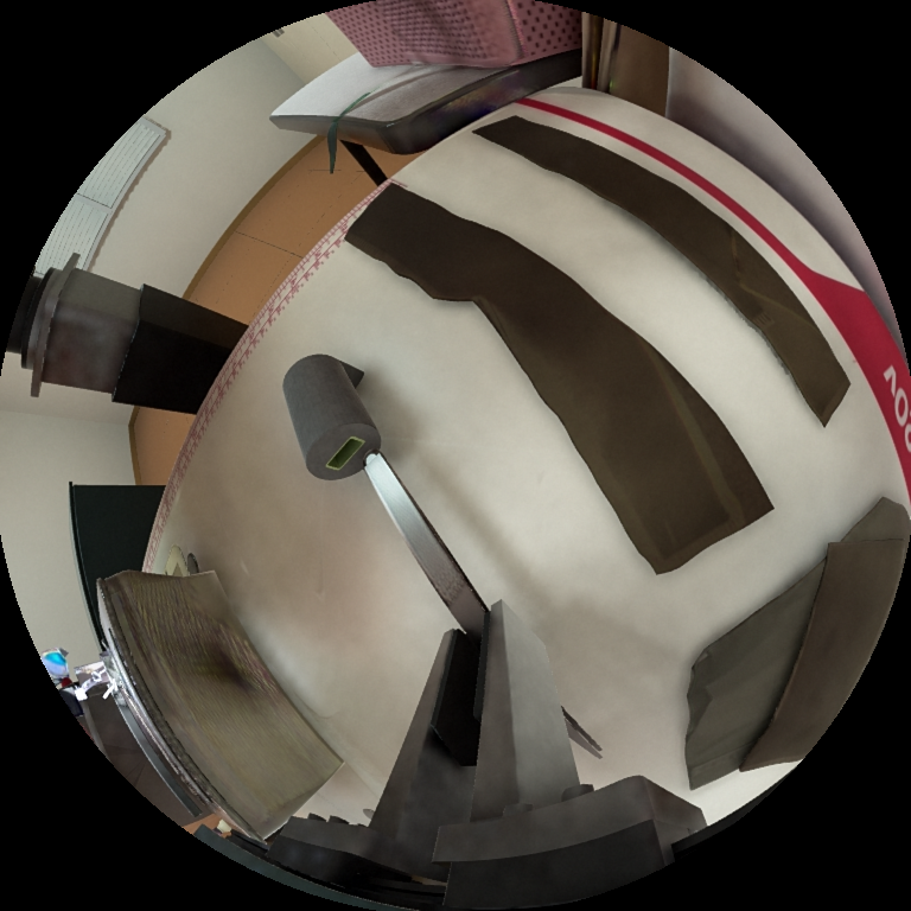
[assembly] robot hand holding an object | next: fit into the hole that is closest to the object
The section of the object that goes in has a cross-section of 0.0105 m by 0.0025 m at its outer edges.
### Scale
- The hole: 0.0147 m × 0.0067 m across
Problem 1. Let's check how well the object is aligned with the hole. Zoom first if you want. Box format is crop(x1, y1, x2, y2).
crop(270, 390, 430, 550)
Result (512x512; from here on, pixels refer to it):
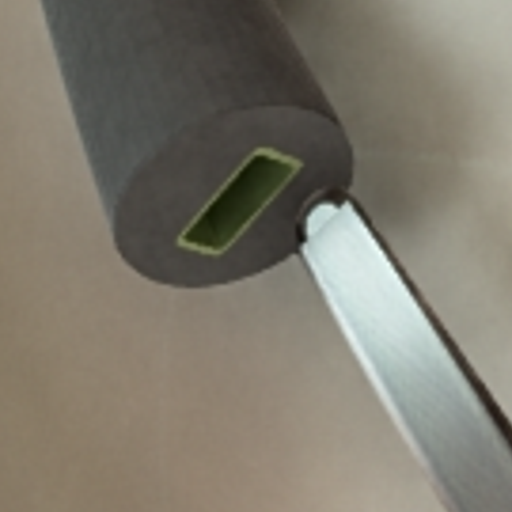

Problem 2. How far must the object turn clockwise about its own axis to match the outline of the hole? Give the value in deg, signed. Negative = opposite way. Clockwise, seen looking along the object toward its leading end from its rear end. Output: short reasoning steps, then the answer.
Across its leading end, its midline runs from (290, 215) to (329, 177)
Matched to the hole, that would run from (291, 215) to (328, 177)
So it's rolled about 2° clockwise
So: -2

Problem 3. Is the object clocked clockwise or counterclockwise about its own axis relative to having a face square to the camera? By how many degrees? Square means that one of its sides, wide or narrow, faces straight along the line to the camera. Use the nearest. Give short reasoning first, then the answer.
Across its leading end, its midline runs from (290, 215) to (329, 177)
Square to the camera, that would run from (285, 212) to (334, 181)
So it's rolled about 25° counterclockwise
So: Counterclockwise, 25°

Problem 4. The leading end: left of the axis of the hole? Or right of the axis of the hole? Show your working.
Leading end at (309, 196), hole at (238, 203)
Gap along the axis ≈ 1.3 mm
Pushed straight in, it lands at (305, 188)
Its miss has a component of 67.1 px right
Scale that way ≈ 8.54 px/mm
Offset = 67.1 / 8.54 = 7.9 mm
So: Right

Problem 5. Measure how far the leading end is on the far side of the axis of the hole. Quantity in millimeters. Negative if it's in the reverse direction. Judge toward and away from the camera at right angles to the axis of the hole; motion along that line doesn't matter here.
3.3

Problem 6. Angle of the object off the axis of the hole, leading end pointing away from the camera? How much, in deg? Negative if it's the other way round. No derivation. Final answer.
-8

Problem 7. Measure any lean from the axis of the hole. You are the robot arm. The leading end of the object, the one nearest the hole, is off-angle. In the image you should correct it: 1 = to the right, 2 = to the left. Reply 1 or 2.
1

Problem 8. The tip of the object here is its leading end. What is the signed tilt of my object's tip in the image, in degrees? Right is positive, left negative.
-4°

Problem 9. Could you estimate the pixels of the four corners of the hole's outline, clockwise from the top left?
(256, 152), (297, 167), (221, 250), (179, 239)

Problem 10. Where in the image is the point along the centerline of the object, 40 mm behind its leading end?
(495, 485)

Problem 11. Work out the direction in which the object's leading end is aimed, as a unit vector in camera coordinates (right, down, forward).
[-0.57, -0.76, 0.32]

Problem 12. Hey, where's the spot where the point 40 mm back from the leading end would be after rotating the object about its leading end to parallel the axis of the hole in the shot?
(470, 485)
